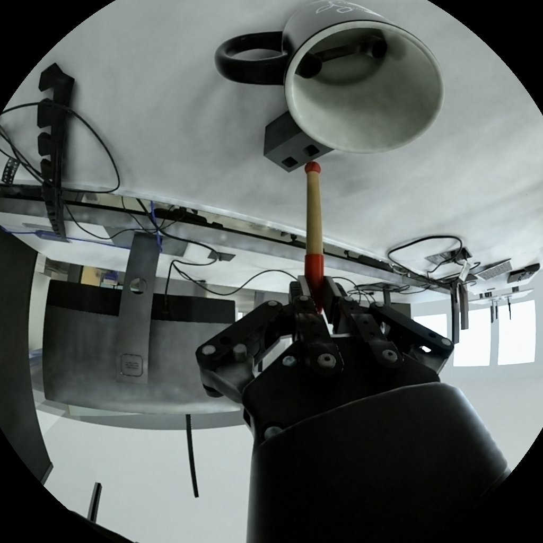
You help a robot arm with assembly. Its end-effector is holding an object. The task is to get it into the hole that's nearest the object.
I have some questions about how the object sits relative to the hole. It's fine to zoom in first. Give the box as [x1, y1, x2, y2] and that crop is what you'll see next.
[250, 120, 350, 220]
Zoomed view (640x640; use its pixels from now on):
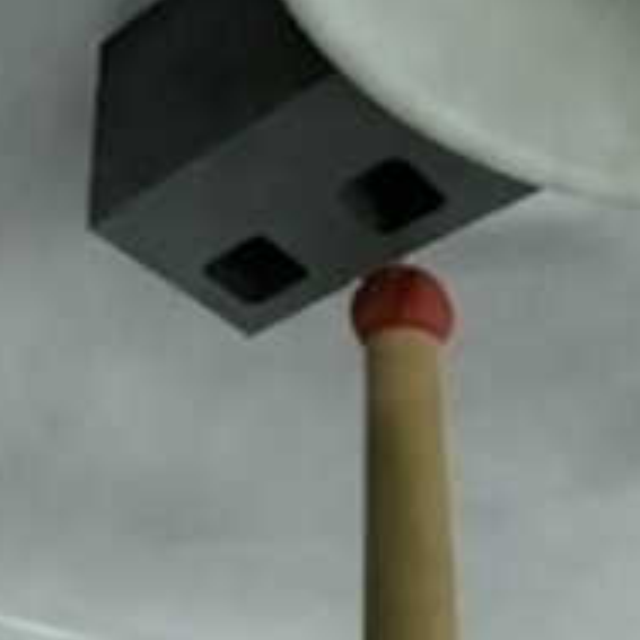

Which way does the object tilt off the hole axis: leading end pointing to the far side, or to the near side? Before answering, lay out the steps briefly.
Leading end at (400, 279)
50 mm back along its center line: (410, 592)
If it were straight, that would be at (424, 570)
The difference has a component of 24.1 px to the far side
At about 3.77 px/mm, that's 24.1 / 3.77 = 6.4 mm
Its back end leans asin(6.4 / 50) = 7° that way, so its leading end points to the near side
Final answer: Near side

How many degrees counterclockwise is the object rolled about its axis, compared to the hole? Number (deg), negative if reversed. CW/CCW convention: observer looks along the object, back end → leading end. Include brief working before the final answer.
Across its leading end, its midline runs from (368, 291) to (433, 266)
Matched to the hole, that would run from (369, 292) to (433, 266)
So it's rolled about 1° clockwise
Final answer: -1

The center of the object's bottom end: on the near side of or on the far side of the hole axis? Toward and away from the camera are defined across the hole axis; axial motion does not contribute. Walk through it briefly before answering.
Leading end at (400, 279), hole at (390, 197)
Gap along the axis ≈ 10.0 mm
Pushed straight in, it lands at (395, 231)
Its miss has a component of 34.7 px to the far side
Scale that way ≈ 4.61 px/mm
Offset = 34.7 / 4.61 = 7.5 mm
Final answer: Far side

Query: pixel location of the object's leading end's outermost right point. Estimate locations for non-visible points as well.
(440, 278)

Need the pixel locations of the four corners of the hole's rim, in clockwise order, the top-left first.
(327, 192), (398, 153), (452, 202), (381, 238)

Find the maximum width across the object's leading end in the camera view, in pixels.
80 px

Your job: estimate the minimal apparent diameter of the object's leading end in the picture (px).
44 px

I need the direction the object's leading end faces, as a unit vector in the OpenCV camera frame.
[0.04, -0.99, 0.10]

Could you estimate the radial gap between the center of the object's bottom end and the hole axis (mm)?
7.5 mm
